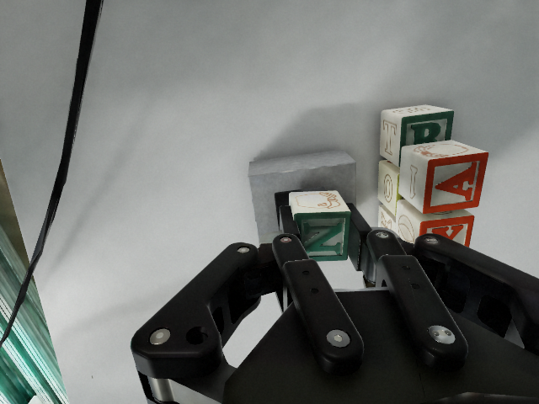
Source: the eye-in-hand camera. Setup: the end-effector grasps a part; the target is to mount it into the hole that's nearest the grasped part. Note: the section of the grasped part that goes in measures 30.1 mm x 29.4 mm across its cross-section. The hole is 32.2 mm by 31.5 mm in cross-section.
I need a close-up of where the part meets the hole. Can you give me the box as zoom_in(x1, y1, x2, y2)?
zoom_in(220, 150, 360, 290)
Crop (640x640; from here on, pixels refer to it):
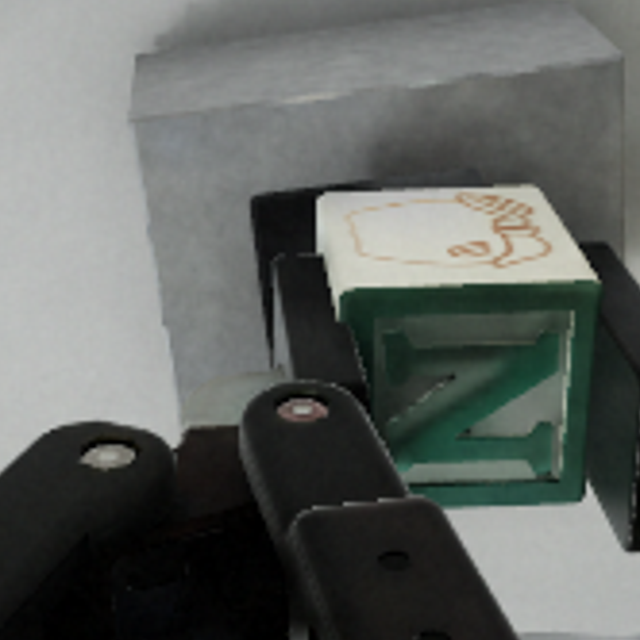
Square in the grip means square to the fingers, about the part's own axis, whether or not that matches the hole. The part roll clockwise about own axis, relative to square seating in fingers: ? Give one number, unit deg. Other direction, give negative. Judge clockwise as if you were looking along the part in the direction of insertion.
0
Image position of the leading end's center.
(425, 288)
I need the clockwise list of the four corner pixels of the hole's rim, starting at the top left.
(247, 195), (481, 165), (492, 371), (274, 399)
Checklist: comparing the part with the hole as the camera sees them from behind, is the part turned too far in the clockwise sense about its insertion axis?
Yes
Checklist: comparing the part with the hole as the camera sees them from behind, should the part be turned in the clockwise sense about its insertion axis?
No
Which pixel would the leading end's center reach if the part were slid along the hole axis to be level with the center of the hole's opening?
(418, 272)
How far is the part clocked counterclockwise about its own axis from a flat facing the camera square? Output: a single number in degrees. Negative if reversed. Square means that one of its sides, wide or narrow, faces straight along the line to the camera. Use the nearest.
-20
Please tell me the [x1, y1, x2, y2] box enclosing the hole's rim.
[247, 165, 492, 399]
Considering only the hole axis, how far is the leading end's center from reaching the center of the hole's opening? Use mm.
5.3 mm
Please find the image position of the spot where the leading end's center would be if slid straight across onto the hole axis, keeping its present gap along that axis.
(379, 303)
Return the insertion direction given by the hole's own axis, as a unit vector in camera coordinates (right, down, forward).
[-0.03, -0.40, 0.91]
